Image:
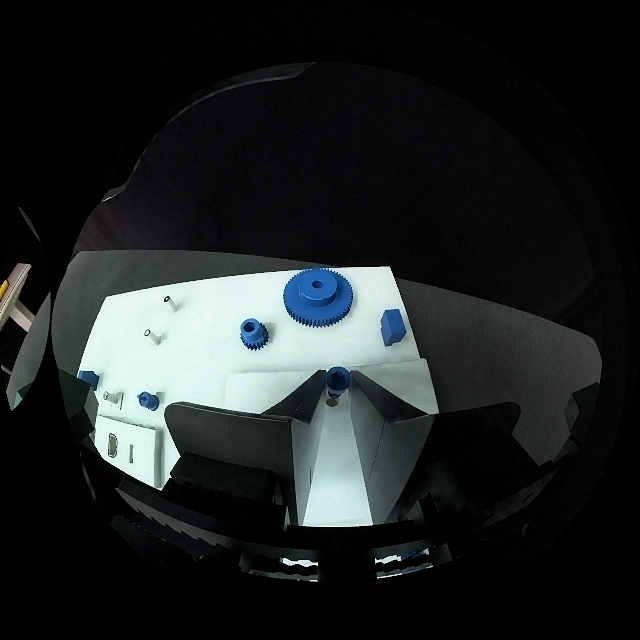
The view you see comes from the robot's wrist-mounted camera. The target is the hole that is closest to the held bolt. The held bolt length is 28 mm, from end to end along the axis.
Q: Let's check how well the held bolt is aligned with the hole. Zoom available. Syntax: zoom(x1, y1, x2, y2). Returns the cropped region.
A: zoom(290, 340, 390, 440)
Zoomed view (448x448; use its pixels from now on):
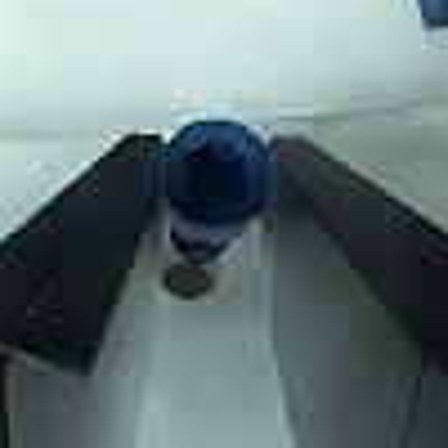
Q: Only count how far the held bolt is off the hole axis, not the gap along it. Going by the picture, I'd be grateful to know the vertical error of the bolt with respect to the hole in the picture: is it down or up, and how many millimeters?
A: Up, 2 mm
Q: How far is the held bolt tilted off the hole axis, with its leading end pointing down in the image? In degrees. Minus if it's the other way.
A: -0.2
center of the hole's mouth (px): [189, 269]
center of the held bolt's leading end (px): [198, 233]
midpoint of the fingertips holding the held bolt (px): [201, 178]
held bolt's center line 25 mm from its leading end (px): [214, 180]
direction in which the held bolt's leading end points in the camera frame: [-0.01, 0.54, 0.84]
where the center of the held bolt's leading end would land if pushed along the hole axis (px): [192, 259]
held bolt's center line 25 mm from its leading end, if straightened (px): [211, 179]
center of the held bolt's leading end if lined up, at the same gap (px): [194, 245]
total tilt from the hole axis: 0.6°
